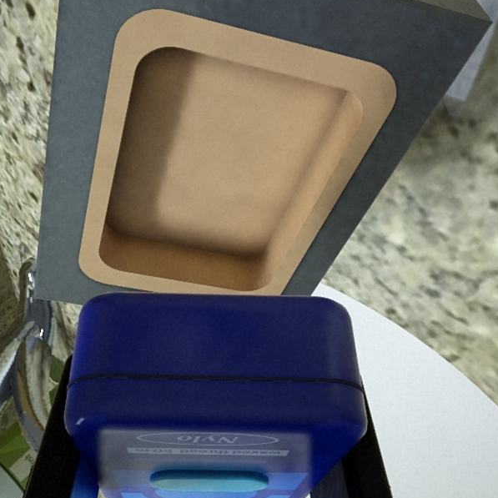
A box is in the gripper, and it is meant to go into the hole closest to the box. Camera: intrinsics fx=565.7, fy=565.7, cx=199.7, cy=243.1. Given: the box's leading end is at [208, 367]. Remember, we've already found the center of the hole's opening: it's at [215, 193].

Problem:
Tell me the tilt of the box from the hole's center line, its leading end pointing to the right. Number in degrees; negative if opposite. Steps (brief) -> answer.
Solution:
Leading end at [208, 367]
10 mm back along its center line: [208, 424]
If it were straight, that would be at [209, 421]
The difference has a component of 0.9 px to the left
At about 6.06 px/mm, that's 0.9 / 6.06 = 0.1 mm
Its back end leans asin(0.1 / 10) = 1° that way, so its leading end points to the right
Answer: 1
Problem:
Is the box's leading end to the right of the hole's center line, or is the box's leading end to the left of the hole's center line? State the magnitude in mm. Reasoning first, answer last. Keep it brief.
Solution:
Leading end at [208, 367], hole at [215, 193]
Gap along the axis ≈ 38.5 mm
Pushed straight in, it lands at [207, 215]
Its miss has a component of 8.7 px to the left
Scale that way ≈ 4.58 px/mm
Offset = 8.7 / 4.58 = 1.9 mm
Answer: left, 1.9 mm
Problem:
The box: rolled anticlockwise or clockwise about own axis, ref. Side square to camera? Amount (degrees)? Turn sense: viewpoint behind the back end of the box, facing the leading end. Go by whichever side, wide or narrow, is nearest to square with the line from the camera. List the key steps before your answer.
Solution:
Across its leading end, its midline runs from [100, 365] to [316, 369]
Square to the camera, that would run from [100, 367] to [317, 368]
So it's rolled about 2° clockwise
Answer: clockwise, 2°
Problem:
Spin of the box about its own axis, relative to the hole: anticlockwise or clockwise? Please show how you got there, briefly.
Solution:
Across its leading end, its midline runs from [100, 365] to [316, 369]
Matched to the hole, that would run from [100, 355] to [309, 378]
So it's rolled about 13° anticlockwise
Answer: anticlockwise
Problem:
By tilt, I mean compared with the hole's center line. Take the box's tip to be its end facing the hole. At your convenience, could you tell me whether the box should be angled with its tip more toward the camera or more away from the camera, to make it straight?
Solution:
Away
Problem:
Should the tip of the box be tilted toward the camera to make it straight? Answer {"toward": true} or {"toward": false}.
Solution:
{"toward": false}
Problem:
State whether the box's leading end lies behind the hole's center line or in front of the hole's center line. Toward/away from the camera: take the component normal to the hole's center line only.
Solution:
behind
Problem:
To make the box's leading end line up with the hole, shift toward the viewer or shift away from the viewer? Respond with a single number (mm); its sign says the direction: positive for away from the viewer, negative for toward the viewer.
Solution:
-6.4
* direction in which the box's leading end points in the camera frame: [0.01, -0.82, 0.57]
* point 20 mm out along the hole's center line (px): [217, 264]
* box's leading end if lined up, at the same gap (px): [219, 347]
